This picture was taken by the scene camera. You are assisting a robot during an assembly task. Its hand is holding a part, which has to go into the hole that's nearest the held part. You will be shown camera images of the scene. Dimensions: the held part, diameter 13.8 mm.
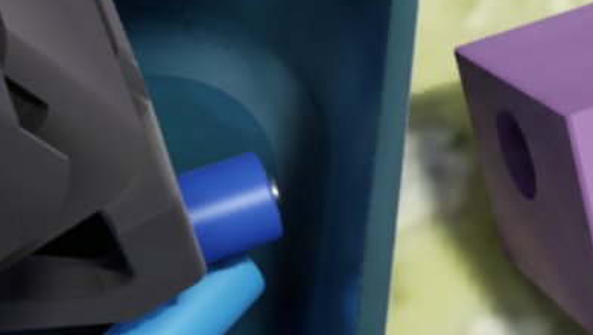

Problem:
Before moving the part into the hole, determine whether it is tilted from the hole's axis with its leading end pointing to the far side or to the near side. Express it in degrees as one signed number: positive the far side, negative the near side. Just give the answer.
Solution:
0
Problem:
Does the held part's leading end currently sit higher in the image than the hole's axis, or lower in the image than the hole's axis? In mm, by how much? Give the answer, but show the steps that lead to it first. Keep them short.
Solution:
Leading end at (277, 191), hole at (515, 153)
Gap along the axis ≈ 35.8 mm
Pushed straight in, it lands at (495, 118)
Its miss has a component of 40.1 px toward the top of the picture
Scale that way ≈ 6.54 px/mm
Offset = 40.1 / 6.54 = 6.1 mm
So: 6.1 mm higher
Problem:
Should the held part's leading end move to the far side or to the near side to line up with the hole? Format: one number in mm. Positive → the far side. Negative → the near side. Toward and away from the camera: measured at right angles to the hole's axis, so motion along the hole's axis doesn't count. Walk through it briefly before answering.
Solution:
Leading end at (277, 191), hole at (515, 153)
Gap along the axis ≈ 35.8 mm
Pushed straight in, it lands at (495, 118)
Its miss has a component of 7.8 px to the far side
Scale that way ≈ 1.71 px/mm
Offset = 7.8 / 1.71 = 4.6 mm
So: -4.6
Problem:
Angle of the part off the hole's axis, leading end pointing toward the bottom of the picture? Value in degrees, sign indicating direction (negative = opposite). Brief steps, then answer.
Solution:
Leading end at (277, 191)
20 mm back along its center line: (150, 233)
If it were straight, that would be at (150, 234)
The difference has a component of 0.2 px toward the top of the picture
At about 6.75 px/mm, that's 0.2 / 6.75 = 0.0 mm
Its tail end leans asin(0.0 / 20) = 0° that way
So: 0
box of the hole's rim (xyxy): [496, 106, 536, 200]
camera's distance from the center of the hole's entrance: 24.3 cm
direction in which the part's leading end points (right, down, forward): [0.93, -0.32, 0.18]
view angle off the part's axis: 83°
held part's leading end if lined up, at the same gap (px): (294, 229)
